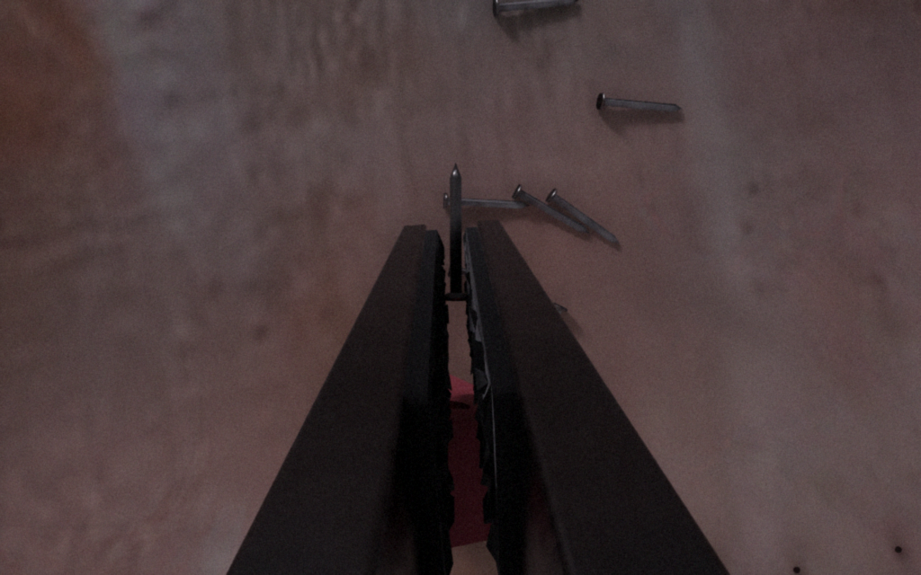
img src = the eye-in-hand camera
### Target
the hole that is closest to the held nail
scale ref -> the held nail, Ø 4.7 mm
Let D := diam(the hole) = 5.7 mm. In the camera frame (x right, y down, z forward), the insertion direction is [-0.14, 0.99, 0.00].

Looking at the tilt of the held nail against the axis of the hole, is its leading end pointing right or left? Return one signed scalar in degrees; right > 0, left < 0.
8

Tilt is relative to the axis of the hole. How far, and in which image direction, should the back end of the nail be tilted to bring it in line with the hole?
8° to the right

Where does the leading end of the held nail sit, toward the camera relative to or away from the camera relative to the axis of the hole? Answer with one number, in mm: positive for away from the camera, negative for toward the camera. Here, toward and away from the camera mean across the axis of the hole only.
-3.1

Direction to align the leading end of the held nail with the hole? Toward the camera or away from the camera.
Away

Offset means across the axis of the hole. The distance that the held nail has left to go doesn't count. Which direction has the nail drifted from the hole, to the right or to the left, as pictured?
It has drifted to the left.

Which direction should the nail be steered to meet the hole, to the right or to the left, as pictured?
It should be steered to the right.

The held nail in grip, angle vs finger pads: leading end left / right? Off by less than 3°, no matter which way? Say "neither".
Left

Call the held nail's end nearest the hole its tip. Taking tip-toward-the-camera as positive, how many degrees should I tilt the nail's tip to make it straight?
5 degrees

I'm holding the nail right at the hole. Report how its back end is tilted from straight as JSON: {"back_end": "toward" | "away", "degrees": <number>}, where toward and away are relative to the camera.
{"back_end": "toward", "degrees": 5}
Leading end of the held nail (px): (456, 299)
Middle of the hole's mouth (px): (455, 405)
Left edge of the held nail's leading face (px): (442, 299)
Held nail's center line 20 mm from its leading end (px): (455, 186)
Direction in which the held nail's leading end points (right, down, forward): [0.00, 1.00, 0.09]
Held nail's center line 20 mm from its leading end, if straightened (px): (471, 189)
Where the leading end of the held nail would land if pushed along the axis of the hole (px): (441, 407)
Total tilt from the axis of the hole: 9°
